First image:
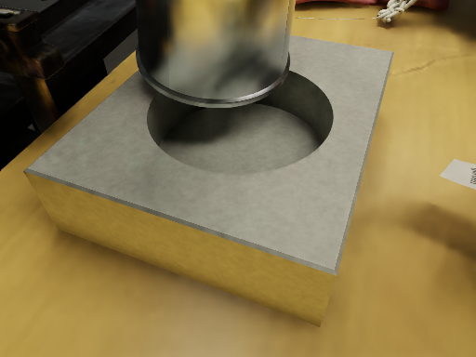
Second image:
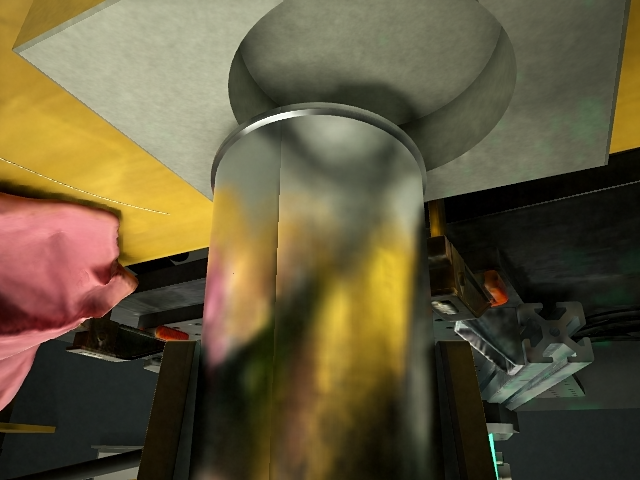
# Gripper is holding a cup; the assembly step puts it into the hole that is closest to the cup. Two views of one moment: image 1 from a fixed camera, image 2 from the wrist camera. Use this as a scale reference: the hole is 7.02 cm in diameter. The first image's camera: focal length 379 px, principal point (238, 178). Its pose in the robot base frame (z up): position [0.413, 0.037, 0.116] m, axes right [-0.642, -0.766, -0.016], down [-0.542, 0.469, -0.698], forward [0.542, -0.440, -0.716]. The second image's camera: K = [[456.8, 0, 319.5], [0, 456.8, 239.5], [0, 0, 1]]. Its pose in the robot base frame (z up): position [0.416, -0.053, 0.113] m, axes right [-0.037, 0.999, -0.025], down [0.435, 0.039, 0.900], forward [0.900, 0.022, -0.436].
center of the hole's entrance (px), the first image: (239, 108)
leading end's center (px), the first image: (214, 54)
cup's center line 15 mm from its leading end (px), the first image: (215, 22)
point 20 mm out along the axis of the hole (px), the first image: (239, 60)
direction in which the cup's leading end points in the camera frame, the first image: [-0.08, 0.59, 0.80]
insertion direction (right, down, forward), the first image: [0.02, 0.70, 0.72]
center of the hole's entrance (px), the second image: (368, 106)
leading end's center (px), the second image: (318, 188)
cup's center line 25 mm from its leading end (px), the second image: (317, 257)
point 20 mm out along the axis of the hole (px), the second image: (369, 172)
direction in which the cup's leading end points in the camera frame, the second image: [0.01, -0.82, 0.58]
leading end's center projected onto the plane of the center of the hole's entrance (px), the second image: (319, 172)
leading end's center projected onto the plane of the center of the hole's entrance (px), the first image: (215, 68)

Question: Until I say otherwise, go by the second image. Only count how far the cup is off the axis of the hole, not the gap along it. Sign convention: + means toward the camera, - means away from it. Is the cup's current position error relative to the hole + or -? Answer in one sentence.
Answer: The error is -.

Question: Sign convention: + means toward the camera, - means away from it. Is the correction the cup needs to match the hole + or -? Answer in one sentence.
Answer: The correction is +.

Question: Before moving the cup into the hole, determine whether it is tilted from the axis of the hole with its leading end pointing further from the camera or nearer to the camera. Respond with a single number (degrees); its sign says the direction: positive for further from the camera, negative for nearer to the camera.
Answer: 9

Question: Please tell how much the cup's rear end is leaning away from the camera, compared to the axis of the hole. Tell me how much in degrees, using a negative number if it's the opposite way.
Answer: -9

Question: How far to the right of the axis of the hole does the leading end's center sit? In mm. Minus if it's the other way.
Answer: -14

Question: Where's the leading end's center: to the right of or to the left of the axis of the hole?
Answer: left

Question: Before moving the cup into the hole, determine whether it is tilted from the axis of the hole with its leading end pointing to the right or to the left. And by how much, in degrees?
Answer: left, 1 degree

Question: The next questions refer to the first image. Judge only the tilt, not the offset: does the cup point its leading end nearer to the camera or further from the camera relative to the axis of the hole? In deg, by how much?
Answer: further, 8 degrees

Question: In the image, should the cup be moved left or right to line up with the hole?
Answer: Right

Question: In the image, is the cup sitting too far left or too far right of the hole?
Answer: Left

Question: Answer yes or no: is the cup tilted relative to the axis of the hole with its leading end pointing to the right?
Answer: no
